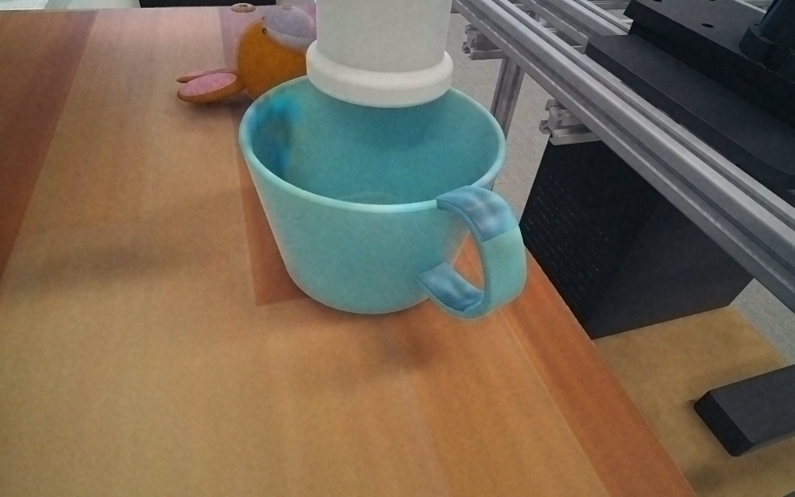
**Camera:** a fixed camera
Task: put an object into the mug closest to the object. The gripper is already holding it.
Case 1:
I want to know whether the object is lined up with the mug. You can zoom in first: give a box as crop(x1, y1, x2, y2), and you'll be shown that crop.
crop(140, 0, 560, 420)
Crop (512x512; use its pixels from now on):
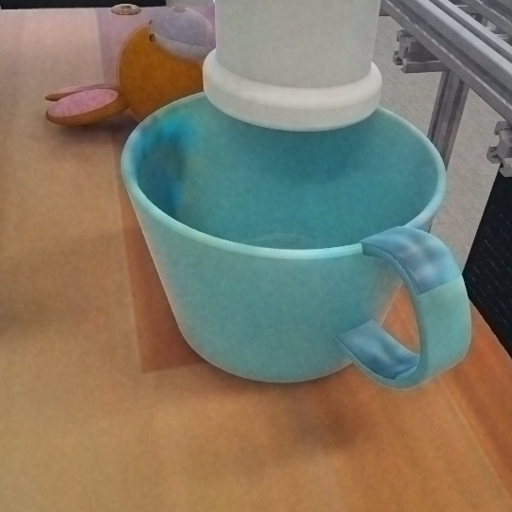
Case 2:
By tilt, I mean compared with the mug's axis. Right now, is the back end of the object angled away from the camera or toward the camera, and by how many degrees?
Away from the camera, 2.7 degrees
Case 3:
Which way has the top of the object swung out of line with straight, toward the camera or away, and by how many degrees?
Away from the camera, 2.7°
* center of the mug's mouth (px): (287, 152)
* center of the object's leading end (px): (292, 94)
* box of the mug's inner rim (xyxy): [132, 86, 438, 246]
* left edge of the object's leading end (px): (204, 87)
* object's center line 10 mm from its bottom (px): (295, 32)
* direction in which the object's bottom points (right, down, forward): [-0.09, 0.74, 0.66]
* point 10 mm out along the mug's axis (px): (290, 99)
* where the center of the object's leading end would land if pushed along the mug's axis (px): (288, 152)
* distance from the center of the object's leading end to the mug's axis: 0.2 mm
